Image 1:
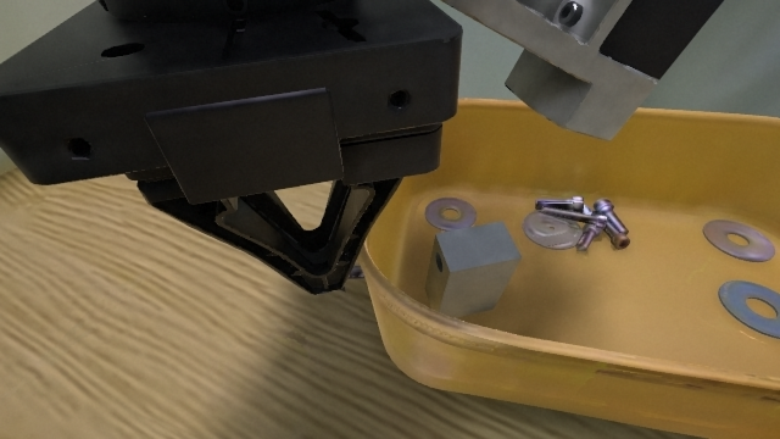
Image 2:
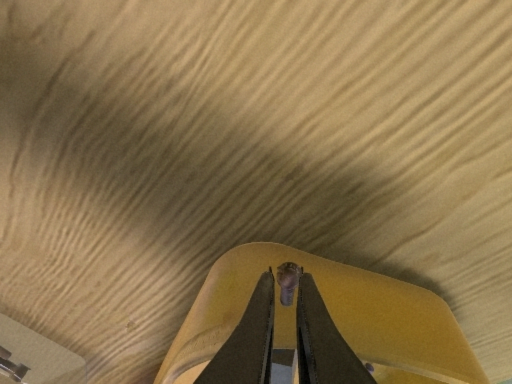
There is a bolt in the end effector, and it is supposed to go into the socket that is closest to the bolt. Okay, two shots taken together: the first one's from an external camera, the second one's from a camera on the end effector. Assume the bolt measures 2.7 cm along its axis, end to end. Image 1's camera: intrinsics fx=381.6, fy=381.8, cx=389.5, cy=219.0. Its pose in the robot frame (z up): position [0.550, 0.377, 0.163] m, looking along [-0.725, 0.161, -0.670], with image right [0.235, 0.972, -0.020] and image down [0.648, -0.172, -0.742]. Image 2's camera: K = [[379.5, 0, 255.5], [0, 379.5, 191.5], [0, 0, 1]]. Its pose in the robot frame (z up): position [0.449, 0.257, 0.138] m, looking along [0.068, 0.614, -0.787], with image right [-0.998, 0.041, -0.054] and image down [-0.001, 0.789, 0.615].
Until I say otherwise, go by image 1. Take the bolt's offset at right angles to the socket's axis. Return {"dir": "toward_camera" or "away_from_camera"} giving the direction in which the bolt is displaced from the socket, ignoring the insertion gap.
{"dir": "away_from_camera"}

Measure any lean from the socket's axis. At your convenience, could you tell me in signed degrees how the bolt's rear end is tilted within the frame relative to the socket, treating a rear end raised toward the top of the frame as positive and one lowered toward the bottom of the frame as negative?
+8°

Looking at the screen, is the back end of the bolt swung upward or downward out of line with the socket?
upward

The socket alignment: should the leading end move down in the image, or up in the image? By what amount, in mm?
down, 2.0 mm

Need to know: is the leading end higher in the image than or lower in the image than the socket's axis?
higher
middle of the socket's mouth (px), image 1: (439, 262)
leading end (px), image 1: (366, 271)
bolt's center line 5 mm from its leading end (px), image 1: (354, 272)
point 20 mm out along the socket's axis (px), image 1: (392, 271)
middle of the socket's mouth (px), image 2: (277, 344)
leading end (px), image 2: (286, 302)
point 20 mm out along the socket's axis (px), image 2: (276, 319)
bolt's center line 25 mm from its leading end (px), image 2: (287, 273)
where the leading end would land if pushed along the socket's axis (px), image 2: (285, 341)
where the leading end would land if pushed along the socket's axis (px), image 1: (435, 257)
